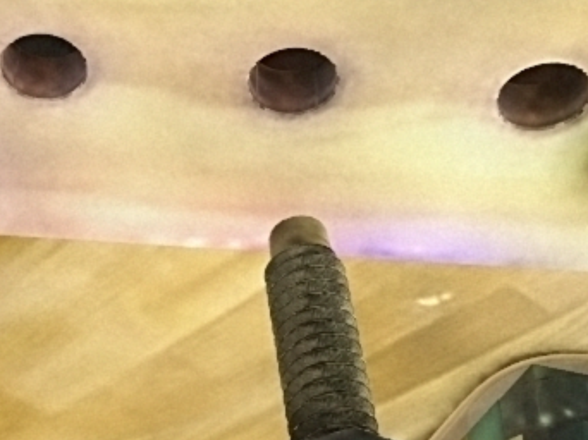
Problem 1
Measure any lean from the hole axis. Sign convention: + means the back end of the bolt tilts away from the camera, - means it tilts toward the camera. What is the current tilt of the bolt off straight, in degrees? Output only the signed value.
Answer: -2
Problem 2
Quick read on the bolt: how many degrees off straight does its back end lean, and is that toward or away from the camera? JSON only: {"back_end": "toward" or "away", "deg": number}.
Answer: {"back_end": "toward", "deg": 2}
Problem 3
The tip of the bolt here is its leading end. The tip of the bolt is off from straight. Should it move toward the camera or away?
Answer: toward
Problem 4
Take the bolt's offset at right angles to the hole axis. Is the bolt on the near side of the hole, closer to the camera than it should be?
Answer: Yes
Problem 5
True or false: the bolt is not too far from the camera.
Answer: True
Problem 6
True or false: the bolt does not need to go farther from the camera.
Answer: False
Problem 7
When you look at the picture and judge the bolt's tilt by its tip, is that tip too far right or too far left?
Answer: The tip is too far left.
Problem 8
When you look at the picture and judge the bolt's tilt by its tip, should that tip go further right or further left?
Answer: The tip should go further right.
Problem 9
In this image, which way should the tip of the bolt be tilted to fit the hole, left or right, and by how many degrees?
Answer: Right, 6 degrees
